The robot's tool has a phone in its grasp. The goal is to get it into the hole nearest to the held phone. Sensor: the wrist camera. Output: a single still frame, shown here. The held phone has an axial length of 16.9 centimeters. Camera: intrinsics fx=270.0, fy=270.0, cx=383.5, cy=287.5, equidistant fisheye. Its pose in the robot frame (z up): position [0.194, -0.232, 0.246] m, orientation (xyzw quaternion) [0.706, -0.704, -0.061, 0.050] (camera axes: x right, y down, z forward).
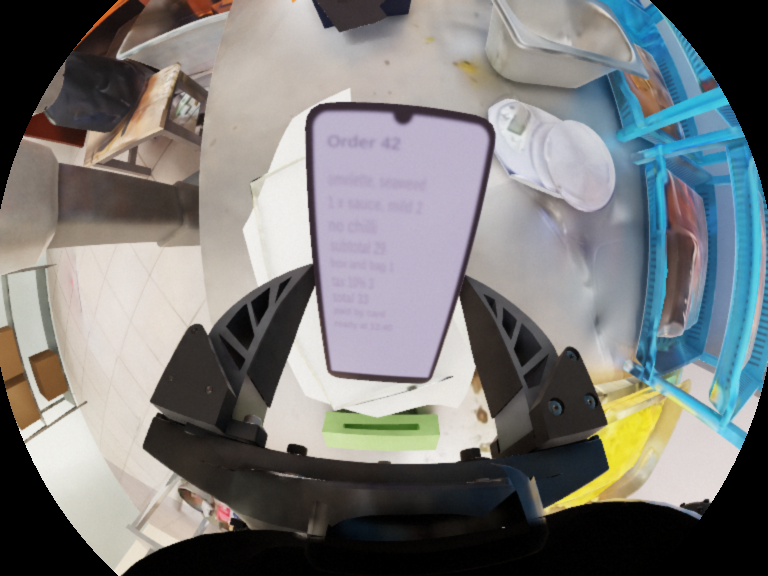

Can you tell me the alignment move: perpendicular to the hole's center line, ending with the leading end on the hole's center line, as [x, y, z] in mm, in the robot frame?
[4.6, -0.4, -12.7]

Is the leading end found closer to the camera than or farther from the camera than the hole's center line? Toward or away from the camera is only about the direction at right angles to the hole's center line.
Closer

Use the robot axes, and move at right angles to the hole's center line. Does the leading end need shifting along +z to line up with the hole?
No

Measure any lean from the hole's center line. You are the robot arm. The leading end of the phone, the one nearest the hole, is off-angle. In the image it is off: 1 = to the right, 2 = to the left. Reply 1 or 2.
2

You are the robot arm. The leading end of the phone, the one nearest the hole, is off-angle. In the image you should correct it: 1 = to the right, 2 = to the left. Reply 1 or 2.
1

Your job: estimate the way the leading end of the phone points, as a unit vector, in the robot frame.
[-0.88, 0.07, -0.48]

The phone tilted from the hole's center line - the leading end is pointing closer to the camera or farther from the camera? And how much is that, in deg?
9° farther

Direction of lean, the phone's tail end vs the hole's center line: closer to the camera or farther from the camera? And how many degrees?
9° closer

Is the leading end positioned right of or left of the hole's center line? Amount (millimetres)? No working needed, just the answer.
1 mm left

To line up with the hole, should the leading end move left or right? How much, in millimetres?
1 mm right

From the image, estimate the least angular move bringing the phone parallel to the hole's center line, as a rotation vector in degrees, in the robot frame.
[-1, 9, 4]
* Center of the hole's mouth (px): (381, 426)
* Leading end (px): (378, 379)
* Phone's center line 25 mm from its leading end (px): (380, 358)
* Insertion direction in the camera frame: [0.00, 0.88, 0.48]
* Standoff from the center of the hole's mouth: 88 mm
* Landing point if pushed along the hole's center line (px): (380, 438)
